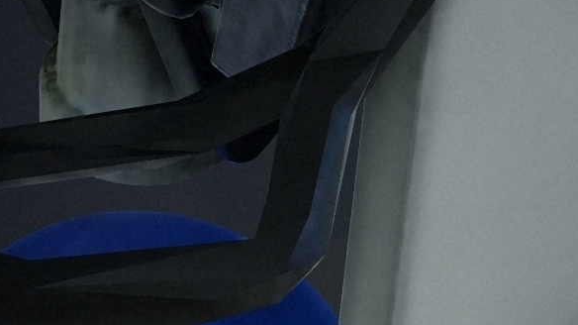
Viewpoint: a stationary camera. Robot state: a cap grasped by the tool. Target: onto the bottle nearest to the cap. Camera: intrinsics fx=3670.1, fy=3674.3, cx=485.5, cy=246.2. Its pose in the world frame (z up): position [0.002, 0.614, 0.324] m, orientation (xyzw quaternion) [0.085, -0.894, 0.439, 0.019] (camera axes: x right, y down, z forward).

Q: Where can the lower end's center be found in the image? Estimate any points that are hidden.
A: [141, 119]

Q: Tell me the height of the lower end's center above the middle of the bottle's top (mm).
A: 22.0 mm

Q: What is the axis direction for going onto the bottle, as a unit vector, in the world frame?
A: [0.00, 0.00, -1.00]

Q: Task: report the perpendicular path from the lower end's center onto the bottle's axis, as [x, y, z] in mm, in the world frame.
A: [-0.8, -3.2, 0.0]

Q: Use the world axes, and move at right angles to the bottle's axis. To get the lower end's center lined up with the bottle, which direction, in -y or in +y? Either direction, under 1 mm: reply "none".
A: -y

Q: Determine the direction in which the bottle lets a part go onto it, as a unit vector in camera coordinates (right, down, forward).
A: [-0.11, 0.78, 0.61]

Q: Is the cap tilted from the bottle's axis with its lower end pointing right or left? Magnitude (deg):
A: Right, 1°

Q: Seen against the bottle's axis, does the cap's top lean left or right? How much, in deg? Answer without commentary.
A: Left, 1°

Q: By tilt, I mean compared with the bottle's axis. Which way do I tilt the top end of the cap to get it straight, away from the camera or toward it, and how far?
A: Away from the camera, 4 degrees

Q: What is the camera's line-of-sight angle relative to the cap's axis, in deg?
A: 49°

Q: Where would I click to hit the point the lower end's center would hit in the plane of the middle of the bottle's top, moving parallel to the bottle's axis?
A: [132, 257]

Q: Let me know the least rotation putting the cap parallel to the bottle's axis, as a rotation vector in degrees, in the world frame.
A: [4, -1, 0]

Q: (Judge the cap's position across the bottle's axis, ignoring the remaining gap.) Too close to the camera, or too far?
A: Too close.

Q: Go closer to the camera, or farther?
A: Farther.

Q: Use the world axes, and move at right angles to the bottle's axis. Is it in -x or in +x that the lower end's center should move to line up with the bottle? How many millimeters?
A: -x, 0.8 mm

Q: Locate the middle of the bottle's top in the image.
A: [144, 243]

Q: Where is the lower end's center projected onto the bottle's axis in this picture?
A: [153, 106]

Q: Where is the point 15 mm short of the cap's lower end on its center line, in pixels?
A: [144, 26]

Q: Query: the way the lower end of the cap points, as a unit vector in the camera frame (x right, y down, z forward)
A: [-0.08, 0.74, 0.67]
